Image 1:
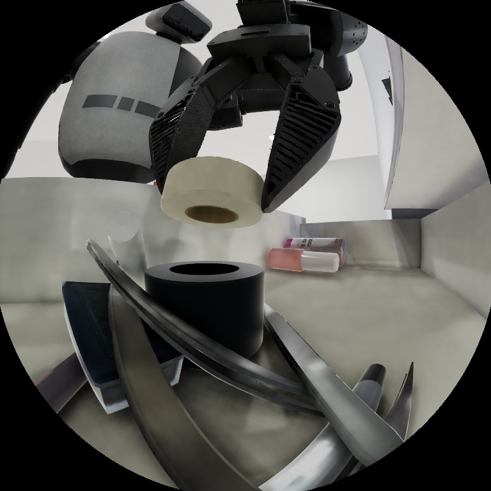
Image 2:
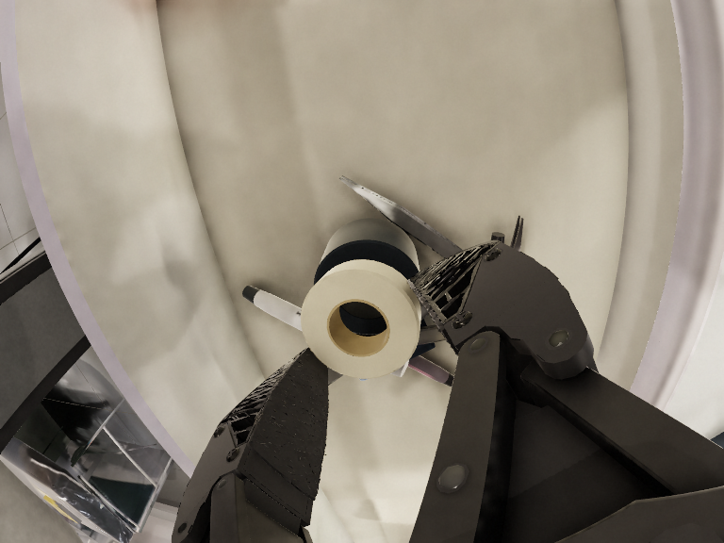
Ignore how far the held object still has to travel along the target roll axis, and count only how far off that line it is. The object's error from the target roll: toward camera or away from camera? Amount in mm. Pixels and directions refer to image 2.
Toward camera, 3.5 mm.
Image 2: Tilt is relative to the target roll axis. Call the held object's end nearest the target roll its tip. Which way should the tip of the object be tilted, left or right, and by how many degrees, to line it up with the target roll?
Left, 8 degrees
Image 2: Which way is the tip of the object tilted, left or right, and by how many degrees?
Right, 8 degrees
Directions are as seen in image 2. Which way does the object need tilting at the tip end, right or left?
Left
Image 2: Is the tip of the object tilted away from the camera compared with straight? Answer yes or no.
yes
